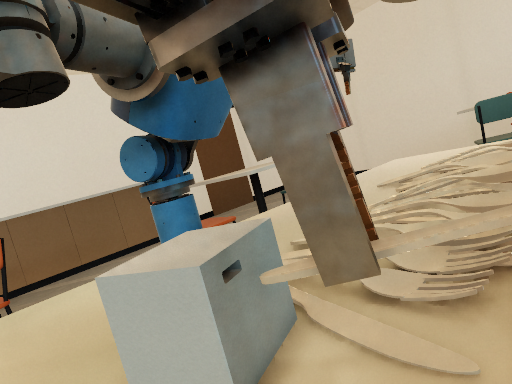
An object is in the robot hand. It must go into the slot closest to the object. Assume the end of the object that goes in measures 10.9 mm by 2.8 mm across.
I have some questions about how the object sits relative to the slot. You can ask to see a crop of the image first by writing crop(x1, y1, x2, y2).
crop(190, 240, 310, 360)
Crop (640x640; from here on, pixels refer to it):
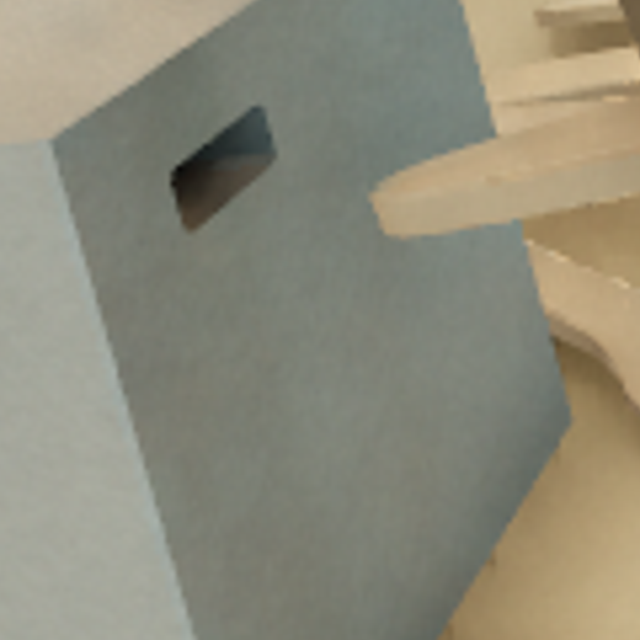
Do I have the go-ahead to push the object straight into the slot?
No. Tilt the object's tail end 9° toward the bottom of the picture and 4° toward the viewer, pivoting on its leading end. Shift the object 3.5 mm toward the top of the picture. Then push it straight in.
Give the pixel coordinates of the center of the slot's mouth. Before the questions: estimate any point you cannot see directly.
[225, 166]
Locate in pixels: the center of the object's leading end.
[379, 209]
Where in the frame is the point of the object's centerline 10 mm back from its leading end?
[526, 171]
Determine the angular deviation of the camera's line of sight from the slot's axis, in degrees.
57°
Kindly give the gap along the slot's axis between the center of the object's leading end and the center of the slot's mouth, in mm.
11.4 mm
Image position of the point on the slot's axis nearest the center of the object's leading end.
[378, 151]
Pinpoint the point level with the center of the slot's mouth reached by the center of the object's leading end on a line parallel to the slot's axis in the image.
[225, 221]
